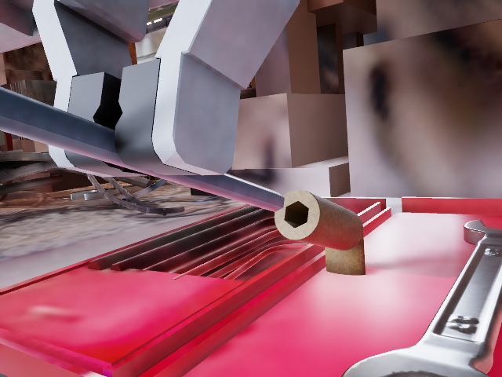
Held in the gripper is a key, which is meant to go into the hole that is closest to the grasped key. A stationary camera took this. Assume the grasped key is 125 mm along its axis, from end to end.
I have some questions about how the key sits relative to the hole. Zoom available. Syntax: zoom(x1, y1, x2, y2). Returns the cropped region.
zoom(220, 150, 330, 260)
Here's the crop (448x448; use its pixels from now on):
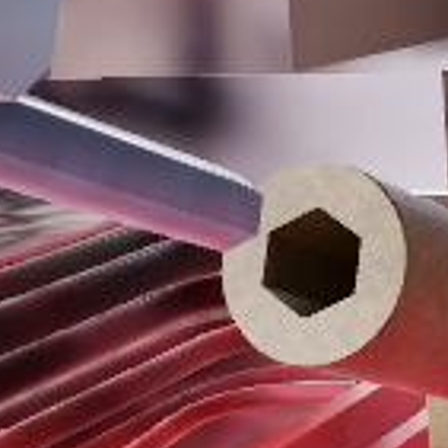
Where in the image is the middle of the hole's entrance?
(310, 262)
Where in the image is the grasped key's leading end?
(230, 212)
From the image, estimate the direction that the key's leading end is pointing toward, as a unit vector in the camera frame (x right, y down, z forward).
[0.52, 0.19, 0.84]
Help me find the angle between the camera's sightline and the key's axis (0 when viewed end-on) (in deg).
29.5°
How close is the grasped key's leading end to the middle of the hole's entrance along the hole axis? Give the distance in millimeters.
13.9 mm
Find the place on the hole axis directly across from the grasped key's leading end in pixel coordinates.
(229, 235)
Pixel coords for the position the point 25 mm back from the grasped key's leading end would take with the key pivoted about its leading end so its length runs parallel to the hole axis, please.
(43, 146)
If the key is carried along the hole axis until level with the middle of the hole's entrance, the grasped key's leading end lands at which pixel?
(311, 241)
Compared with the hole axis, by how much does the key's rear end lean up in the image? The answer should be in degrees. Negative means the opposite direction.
-0.3
